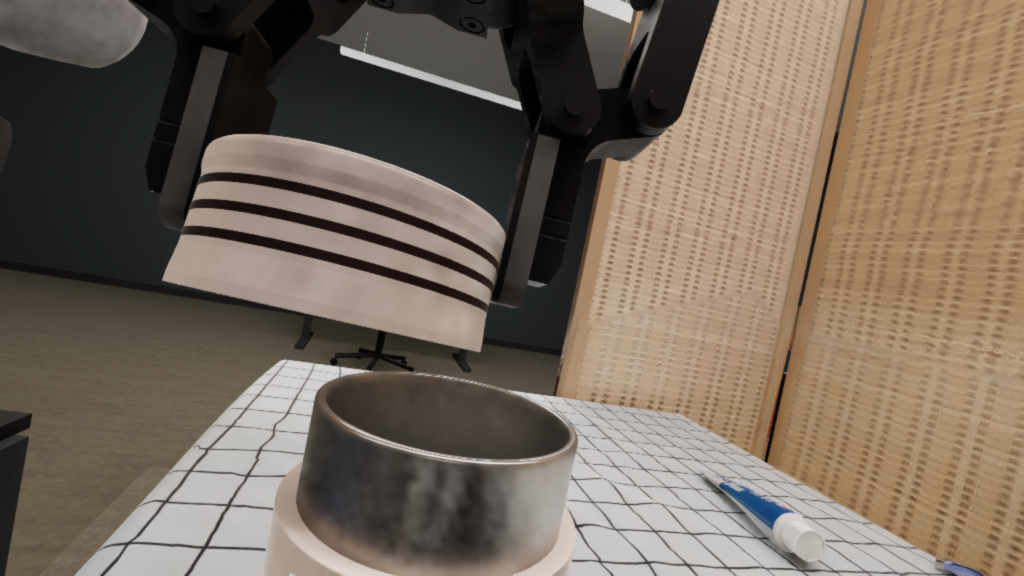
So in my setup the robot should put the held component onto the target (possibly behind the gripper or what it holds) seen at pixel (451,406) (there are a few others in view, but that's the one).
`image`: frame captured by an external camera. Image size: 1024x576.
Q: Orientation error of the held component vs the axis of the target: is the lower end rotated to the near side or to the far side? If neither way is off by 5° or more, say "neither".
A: Near side

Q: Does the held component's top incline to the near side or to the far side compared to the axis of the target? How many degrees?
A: Far side, 9°

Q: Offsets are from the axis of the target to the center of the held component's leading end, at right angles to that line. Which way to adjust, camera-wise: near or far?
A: Near.

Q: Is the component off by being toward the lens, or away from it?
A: Away from the lens, 6.4 mm.

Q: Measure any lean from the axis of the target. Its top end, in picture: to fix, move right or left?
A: left

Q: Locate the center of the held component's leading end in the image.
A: [337, 320]

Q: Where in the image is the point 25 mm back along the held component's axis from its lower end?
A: [367, 210]

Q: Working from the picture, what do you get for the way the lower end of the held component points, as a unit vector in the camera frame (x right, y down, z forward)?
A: [-0.22, 0.97, -0.14]

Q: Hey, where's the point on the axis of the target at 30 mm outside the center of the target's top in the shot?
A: [479, 269]

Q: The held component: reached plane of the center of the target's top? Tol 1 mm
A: No

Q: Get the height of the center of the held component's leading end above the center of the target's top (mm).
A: 13.2 mm

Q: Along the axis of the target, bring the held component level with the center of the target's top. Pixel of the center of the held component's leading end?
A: [325, 379]

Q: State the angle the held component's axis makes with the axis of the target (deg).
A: 10°
